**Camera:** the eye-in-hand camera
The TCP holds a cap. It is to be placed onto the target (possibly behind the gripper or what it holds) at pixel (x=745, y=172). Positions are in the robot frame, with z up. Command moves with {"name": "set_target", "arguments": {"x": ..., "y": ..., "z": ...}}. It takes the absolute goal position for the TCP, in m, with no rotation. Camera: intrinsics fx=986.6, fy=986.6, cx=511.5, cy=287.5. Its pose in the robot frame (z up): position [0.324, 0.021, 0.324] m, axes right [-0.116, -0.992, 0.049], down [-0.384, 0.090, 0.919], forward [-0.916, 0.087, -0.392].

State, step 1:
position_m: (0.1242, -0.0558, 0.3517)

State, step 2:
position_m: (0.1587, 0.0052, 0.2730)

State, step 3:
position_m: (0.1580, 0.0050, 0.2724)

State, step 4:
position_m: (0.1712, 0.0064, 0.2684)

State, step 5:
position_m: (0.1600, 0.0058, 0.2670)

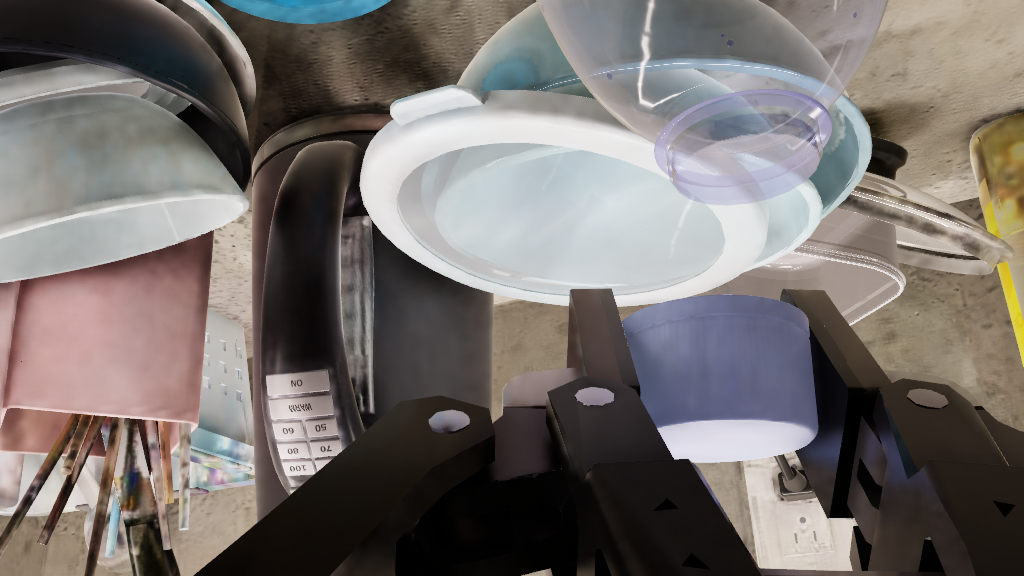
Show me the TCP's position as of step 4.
(0.1712, 0.0064, 0.2684)
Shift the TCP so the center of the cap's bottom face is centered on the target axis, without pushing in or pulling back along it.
{"name": "set_target", "arguments": {"x": 0.1560, "y": -0.0043, "z": 0.2670}}
